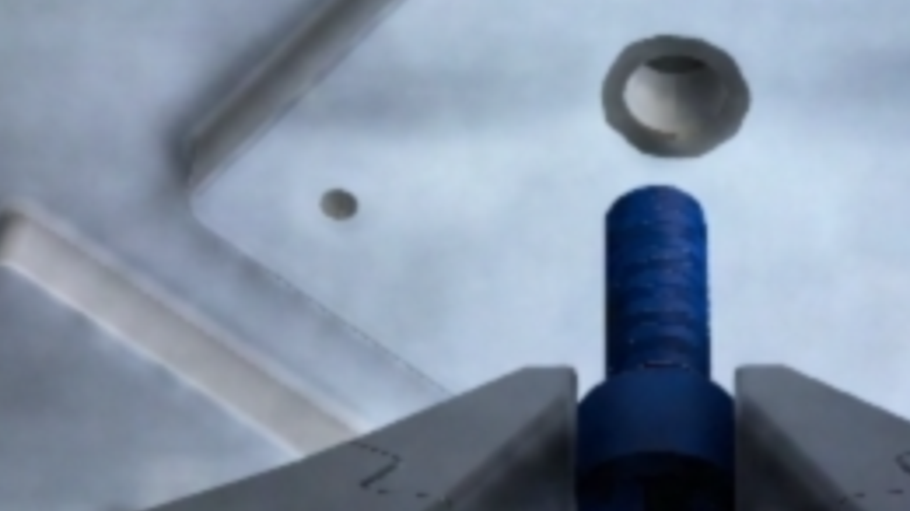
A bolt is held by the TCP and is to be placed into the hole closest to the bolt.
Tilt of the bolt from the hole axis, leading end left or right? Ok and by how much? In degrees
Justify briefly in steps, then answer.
Leading end at (655, 220)
20 mm back along its center line: (656, 414)
If it were straight, that would be at (654, 386)
The difference has a component of 1.8 px right
At about 13.38 px/mm, that's 1.8 / 13.38 = 0.1 mm
Its rear end leans asin(0.1 / 20) = 0° that way
So: 0 degrees
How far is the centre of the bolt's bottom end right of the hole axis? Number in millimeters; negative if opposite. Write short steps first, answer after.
Leading end at (655, 220), hole at (675, 97)
Gap along the axis ≈ 16.6 mm
Pushed straight in, it lands at (656, 101)
Its miss has a component of 19.1 px left
Scale that way ≈ 11.68 px/mm
Offset = 19.1 / 11.68 = 1.6 mm
So: -1.6
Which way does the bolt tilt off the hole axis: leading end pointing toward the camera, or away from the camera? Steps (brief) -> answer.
Leading end at (655, 220)
20 mm back along its center line: (656, 414)
If it were straight, that would be at (654, 386)
The difference has a component of 30.8 px away from the camera
At about 10.08 px/mm, that's 30.8 / 10.08 = 3.1 mm
Its rear end leans asin(3.1 / 20) = 9° that way, so its leading end points toward the camera
So: toward
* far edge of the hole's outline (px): (675, 139)
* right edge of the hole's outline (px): (727, 97)
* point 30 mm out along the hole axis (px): (676, 324)
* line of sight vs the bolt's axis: 47 degrees
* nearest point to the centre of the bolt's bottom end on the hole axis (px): (676, 216)
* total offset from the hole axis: 1.7 mm
